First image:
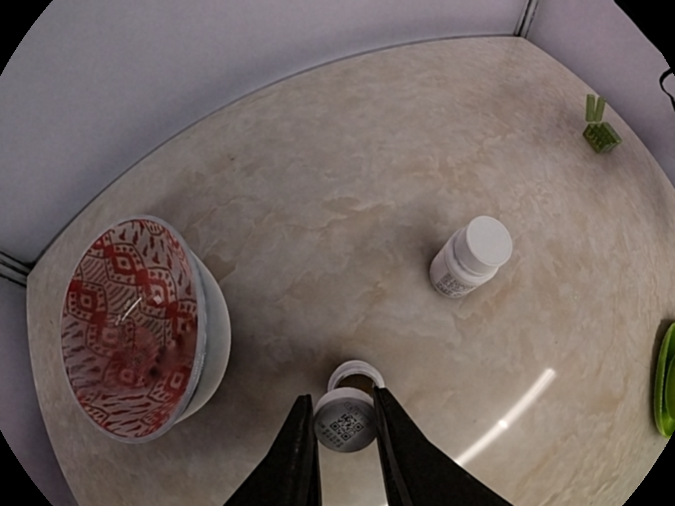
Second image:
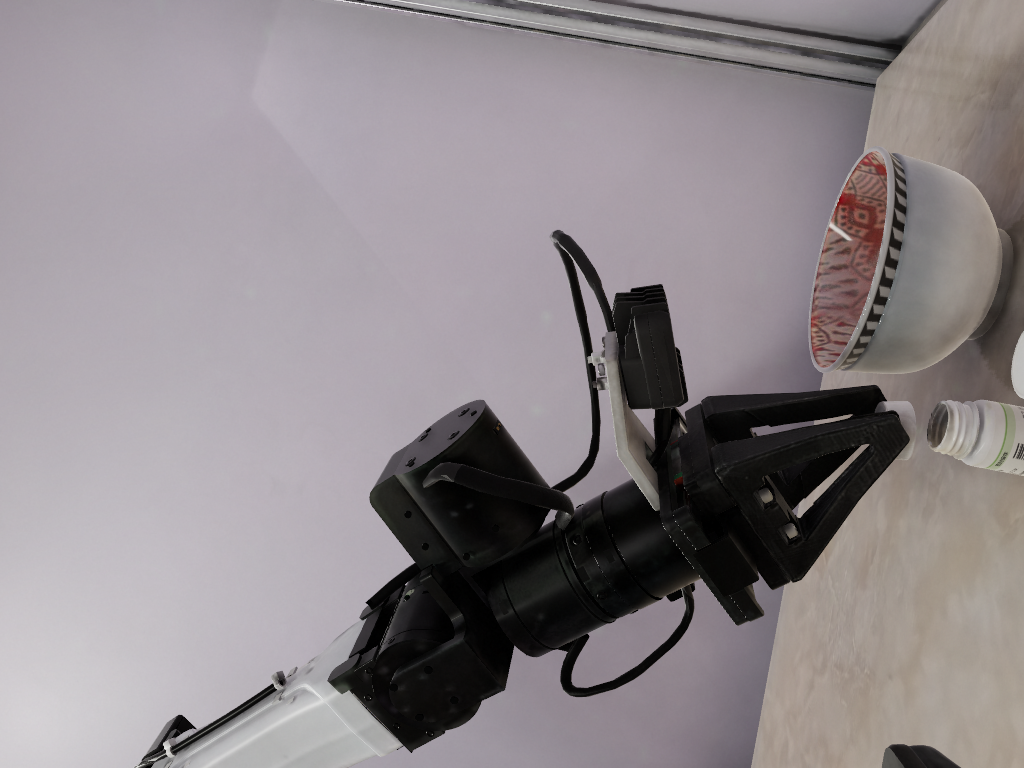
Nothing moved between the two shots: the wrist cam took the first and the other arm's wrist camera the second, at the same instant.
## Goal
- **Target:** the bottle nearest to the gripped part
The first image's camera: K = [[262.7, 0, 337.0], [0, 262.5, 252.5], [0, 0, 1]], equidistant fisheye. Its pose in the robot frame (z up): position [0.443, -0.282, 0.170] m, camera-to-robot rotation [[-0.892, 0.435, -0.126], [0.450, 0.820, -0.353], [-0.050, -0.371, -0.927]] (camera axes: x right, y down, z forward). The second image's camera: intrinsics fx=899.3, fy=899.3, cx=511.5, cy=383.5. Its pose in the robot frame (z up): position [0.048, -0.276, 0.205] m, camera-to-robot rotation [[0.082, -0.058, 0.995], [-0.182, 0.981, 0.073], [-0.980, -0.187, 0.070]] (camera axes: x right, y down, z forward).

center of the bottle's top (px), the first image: [357, 394]
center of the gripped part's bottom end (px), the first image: [346, 415]
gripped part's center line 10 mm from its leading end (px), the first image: [346, 425]
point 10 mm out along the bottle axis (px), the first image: [357, 398]
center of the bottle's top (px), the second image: [937, 425]
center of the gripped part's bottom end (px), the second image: [906, 430]
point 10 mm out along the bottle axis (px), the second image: [914, 421]
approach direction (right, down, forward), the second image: [0.98, 0.19, -0.07]
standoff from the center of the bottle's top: 9 mm
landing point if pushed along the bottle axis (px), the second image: [928, 434]
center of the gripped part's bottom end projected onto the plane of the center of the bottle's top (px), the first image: [346, 411]
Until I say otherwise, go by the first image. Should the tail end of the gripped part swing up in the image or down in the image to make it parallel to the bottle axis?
up
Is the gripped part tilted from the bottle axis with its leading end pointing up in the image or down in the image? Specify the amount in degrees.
up, 9°
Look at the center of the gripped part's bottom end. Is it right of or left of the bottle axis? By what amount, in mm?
left, 5 mm
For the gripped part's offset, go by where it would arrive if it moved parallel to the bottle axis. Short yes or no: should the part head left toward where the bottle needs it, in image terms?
No
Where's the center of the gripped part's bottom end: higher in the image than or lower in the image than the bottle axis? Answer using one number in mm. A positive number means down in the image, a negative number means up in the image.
8
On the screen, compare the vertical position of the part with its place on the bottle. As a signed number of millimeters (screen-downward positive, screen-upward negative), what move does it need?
-8 mm
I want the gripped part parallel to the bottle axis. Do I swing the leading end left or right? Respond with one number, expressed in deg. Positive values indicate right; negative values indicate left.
2
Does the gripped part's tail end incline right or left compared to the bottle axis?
right
